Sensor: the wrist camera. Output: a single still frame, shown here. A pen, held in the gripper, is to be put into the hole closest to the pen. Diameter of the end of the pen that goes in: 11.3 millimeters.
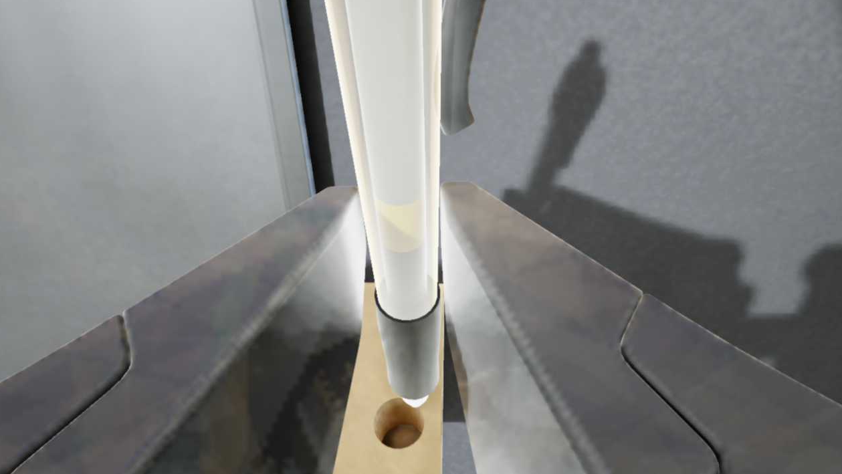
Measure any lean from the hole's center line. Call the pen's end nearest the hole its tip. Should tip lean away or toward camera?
toward
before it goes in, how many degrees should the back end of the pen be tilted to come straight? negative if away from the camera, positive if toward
-4°
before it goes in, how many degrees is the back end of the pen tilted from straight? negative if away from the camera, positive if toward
+4°
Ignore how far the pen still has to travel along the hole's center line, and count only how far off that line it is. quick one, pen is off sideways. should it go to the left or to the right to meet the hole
to the left
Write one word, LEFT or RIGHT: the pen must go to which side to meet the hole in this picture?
LEFT
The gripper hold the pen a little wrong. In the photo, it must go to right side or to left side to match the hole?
Left side
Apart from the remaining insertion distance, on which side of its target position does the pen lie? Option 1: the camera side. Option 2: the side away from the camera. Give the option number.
2
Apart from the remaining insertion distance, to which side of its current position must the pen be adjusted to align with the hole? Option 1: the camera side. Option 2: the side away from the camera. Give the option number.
1
